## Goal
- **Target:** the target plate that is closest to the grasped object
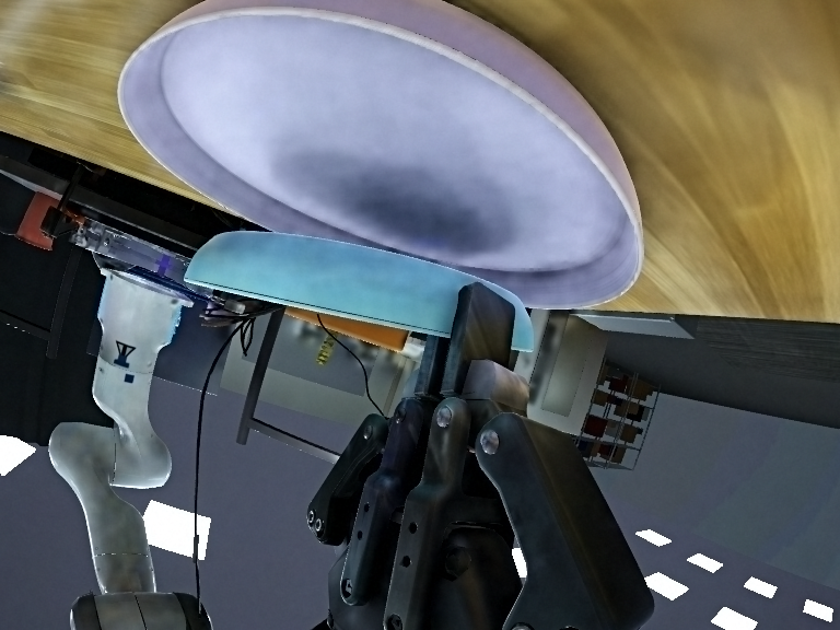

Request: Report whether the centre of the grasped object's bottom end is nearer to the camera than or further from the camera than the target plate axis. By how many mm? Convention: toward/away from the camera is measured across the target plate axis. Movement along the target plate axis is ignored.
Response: 28 mm further
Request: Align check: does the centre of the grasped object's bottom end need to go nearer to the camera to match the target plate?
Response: Yes
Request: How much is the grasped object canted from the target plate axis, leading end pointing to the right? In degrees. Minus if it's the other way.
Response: -8
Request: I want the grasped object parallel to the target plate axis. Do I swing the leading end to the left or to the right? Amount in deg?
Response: 8° right
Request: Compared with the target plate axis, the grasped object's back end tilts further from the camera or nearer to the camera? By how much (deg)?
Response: 2° further
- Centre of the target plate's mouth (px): (359, 222)
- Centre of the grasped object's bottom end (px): (366, 273)
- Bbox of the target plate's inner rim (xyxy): [123, 20, 637, 308]
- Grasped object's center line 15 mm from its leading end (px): (361, 300)
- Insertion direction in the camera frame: [0.32, -0.94, 0.09]
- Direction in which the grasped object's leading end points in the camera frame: [0.20, -0.98, 0.03]
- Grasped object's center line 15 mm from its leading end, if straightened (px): (357, 299)
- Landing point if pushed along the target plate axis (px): (377, 243)
